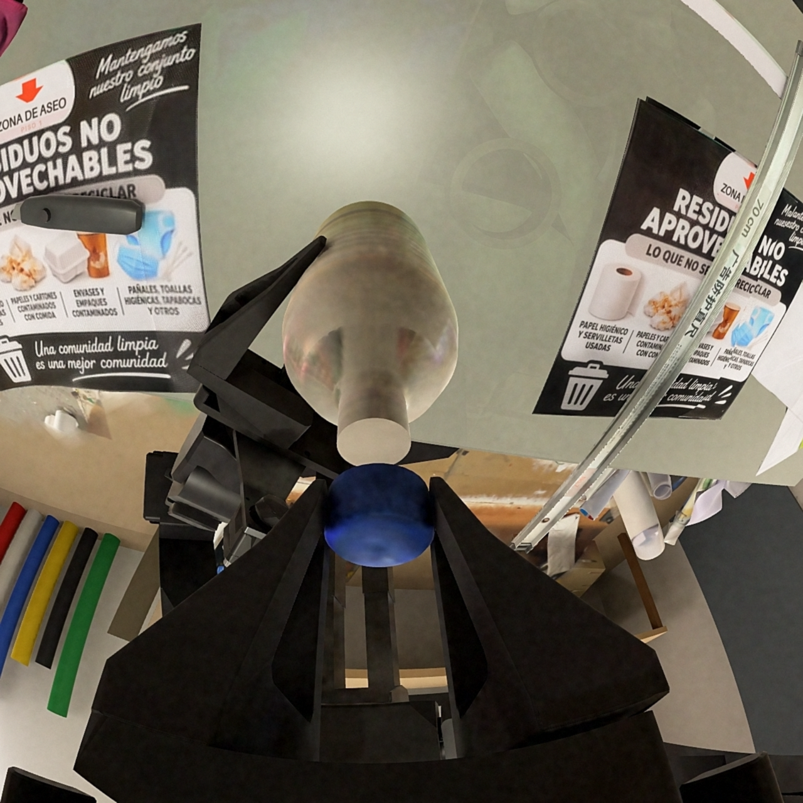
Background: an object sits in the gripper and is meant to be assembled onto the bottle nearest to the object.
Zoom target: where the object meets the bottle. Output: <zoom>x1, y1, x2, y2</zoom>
<zoom>300, 390, 500, 590</zoom>
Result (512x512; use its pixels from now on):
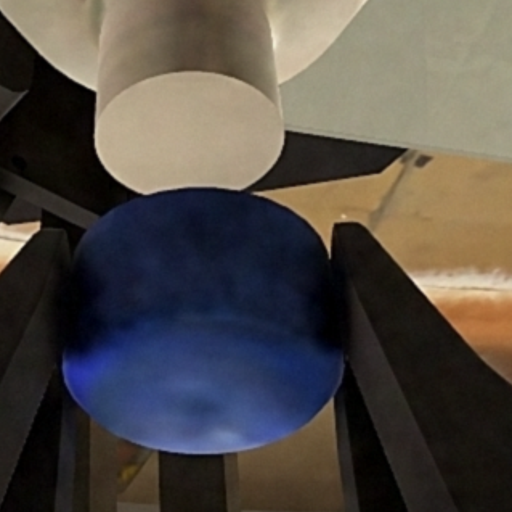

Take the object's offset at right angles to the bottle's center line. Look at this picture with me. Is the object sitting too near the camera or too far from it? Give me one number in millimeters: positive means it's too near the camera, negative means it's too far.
+3 mm

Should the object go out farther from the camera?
Yes

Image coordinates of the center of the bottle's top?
(189, 141)

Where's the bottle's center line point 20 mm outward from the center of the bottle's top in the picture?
(194, 270)

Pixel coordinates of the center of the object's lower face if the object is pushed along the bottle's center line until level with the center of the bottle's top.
(194, 124)

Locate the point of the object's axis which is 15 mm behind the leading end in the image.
(203, 391)

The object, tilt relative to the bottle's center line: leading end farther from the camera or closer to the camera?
Farther

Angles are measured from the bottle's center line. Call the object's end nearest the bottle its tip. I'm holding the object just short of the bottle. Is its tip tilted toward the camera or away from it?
Away from the camera.

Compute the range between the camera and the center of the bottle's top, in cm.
12.8 cm

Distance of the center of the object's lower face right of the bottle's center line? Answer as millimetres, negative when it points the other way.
1

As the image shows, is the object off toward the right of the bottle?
Yes

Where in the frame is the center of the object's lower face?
(201, 277)
